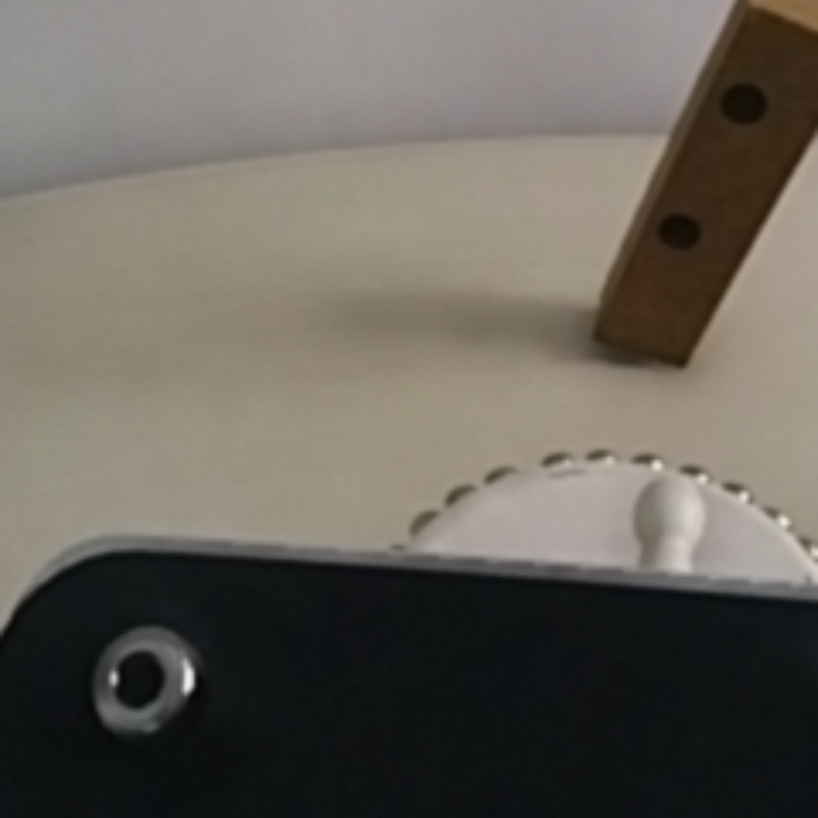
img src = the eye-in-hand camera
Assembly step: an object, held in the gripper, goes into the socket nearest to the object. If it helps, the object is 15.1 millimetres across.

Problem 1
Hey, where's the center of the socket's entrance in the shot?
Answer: x=743, y=104
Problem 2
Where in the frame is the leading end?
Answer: x=671, y=479
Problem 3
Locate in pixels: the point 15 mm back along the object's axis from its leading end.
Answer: x=666, y=541
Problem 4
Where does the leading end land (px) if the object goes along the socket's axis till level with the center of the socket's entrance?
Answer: x=715, y=86
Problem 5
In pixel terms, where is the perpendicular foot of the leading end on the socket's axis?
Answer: x=715, y=501
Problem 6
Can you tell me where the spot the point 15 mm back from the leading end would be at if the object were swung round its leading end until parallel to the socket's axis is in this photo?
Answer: x=665, y=533
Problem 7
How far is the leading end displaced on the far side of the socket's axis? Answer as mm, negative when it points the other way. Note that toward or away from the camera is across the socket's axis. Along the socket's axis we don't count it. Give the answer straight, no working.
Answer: -6.1
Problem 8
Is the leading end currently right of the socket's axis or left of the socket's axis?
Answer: left
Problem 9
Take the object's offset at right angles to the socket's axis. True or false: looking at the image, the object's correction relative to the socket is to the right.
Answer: True
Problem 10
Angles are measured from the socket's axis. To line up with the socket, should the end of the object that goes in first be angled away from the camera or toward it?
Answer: away
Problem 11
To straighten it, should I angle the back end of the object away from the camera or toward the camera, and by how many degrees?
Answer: Toward the camera, 12 degrees
